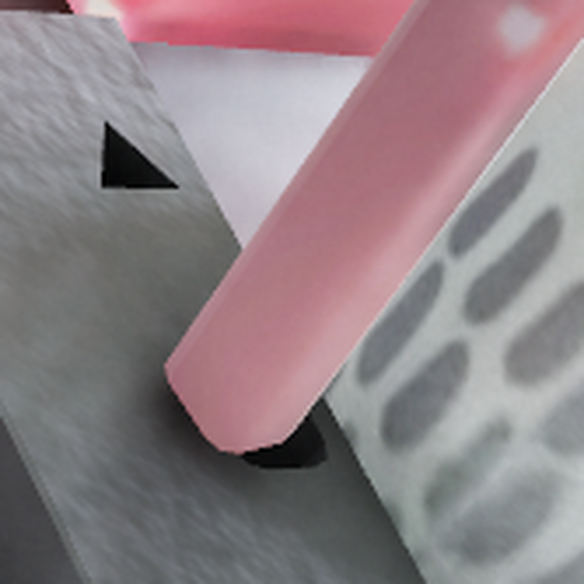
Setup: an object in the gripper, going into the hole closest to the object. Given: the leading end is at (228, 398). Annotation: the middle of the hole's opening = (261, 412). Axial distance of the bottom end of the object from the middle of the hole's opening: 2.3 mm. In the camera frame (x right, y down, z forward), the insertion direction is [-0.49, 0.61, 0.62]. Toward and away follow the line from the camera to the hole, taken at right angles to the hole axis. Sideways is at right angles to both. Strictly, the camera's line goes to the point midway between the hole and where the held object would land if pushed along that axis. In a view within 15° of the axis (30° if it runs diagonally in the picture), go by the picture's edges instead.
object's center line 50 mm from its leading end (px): (406, 149)
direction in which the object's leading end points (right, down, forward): [-0.40, 0.61, 0.68]
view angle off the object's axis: 48 degrees
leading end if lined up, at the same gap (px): (270, 401)
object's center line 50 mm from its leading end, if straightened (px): (441, 152)
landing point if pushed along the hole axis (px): (219, 409)
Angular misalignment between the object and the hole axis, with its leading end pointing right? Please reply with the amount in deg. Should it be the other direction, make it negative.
4
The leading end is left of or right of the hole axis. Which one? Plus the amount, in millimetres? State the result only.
left, 4 mm
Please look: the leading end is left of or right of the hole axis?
left
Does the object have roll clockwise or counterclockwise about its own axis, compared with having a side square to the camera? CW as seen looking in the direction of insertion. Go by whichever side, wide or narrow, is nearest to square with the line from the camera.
clockwise
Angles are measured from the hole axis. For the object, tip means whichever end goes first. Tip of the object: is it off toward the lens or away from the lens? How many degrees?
Away from the lens, 5°
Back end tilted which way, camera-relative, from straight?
Toward the camera.
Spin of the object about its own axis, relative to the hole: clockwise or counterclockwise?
counterclockwise
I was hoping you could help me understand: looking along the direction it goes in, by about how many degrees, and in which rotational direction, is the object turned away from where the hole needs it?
6° counterclockwise
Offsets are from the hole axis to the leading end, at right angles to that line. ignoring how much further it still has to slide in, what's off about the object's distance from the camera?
it's too close
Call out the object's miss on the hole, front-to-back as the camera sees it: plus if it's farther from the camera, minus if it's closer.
-6 mm
